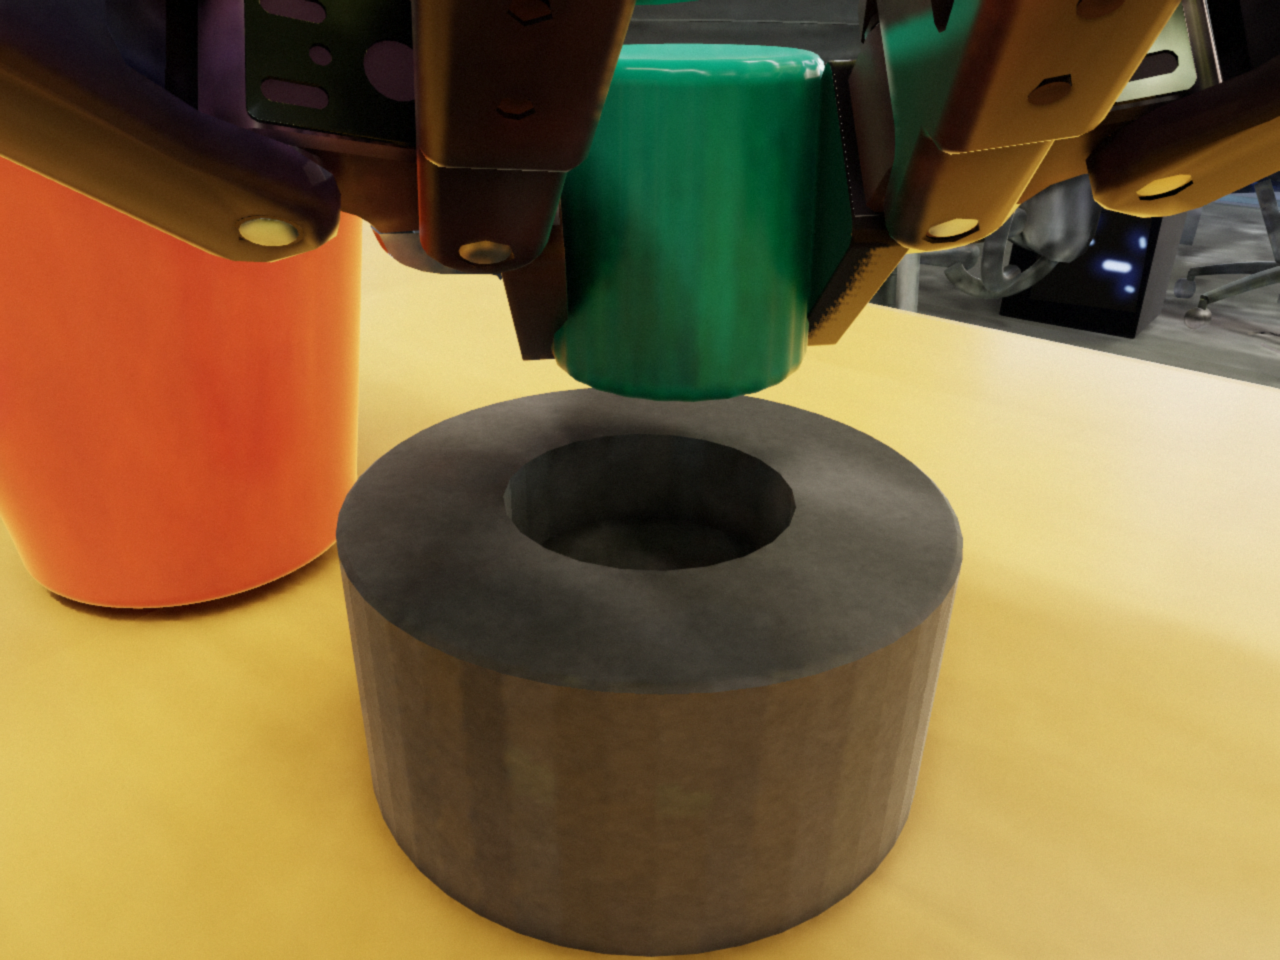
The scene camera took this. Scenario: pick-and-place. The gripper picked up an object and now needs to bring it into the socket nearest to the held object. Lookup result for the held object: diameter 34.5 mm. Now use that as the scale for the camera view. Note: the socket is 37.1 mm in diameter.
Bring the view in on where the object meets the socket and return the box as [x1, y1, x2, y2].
[310, 0, 1060, 750]
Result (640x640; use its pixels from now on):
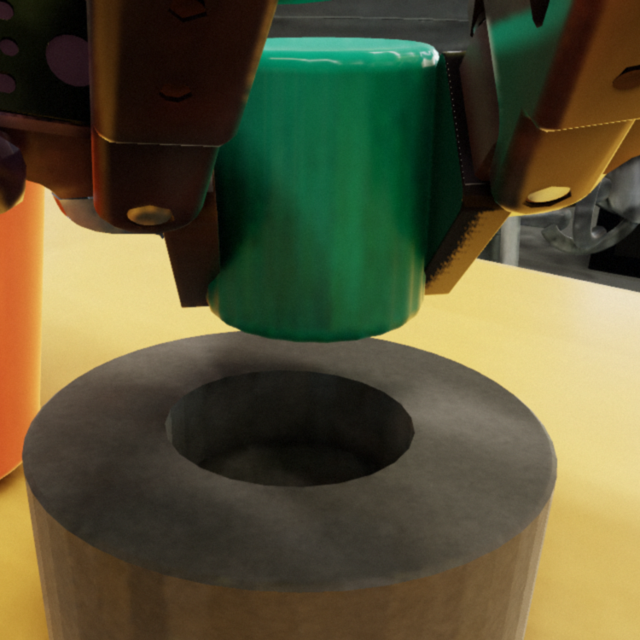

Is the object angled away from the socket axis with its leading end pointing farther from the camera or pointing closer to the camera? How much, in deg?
Farther, 1°

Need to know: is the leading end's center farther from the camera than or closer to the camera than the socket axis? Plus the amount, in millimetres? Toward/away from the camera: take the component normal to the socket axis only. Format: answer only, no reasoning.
Farther, 15.8 mm

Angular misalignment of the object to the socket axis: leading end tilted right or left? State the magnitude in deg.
Right, 1°

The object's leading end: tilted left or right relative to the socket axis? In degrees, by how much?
Right, 1°
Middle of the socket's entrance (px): (289, 420)
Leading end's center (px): (314, 304)
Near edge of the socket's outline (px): (285, 487)
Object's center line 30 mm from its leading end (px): (317, 106)
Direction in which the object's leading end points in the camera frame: [0.00, 0.88, 0.47]
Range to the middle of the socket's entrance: 12.0 cm
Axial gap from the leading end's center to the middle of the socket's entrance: 13.0 mm
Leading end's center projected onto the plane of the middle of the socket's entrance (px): (311, 377)
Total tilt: 2°
